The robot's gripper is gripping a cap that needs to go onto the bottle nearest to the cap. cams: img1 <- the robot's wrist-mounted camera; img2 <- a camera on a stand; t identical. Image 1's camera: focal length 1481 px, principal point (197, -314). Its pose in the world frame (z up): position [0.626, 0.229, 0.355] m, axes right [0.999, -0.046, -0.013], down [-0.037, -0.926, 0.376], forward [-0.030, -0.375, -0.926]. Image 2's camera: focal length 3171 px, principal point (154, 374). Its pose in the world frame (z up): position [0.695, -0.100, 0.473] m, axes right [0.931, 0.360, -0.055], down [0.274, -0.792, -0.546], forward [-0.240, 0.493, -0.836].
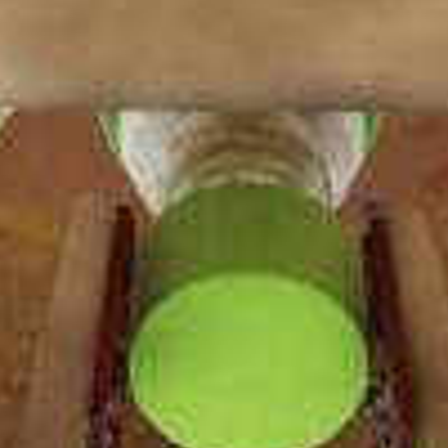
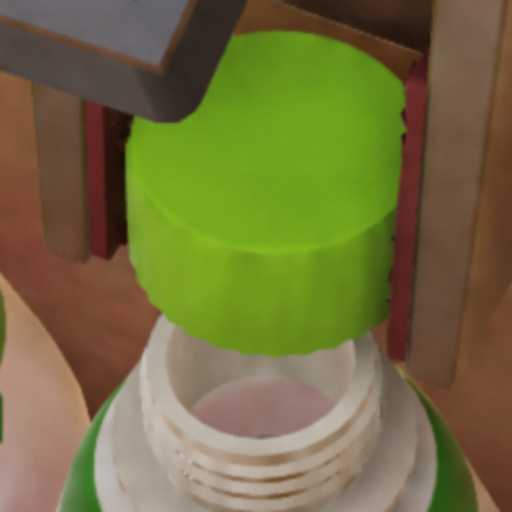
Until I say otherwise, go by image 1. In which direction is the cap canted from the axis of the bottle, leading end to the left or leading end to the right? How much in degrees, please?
0 deg
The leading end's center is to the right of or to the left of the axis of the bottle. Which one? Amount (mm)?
0.2 mm right
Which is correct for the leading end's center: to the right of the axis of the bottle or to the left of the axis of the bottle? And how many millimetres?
0.2 mm right
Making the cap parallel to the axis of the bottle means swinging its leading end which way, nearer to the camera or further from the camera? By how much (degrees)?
3 deg nearer
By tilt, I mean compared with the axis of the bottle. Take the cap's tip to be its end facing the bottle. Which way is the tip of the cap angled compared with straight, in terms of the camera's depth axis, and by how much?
Away from the camera, 3°
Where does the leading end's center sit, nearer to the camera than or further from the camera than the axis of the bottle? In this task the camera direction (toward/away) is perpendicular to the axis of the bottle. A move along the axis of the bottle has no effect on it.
Nearer
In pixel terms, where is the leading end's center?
(246, 278)
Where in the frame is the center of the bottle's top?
(244, 230)
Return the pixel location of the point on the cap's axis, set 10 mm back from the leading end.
(247, 333)
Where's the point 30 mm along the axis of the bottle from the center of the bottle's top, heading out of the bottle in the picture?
(248, 400)
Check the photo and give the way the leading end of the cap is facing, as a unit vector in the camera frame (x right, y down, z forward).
[0.02, -0.33, 0.95]
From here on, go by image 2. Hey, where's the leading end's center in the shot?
(277, 237)
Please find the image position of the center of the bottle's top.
(260, 358)
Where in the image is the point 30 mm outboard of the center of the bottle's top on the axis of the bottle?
(252, 194)
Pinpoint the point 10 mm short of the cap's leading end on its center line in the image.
(276, 176)
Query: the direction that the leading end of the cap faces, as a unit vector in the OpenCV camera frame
[0.04, 0.59, 0.81]
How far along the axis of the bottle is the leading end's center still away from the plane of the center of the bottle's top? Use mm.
15.2 mm
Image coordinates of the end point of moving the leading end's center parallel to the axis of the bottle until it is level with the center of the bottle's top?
(280, 317)
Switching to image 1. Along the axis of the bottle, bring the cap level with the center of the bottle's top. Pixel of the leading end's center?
(244, 199)
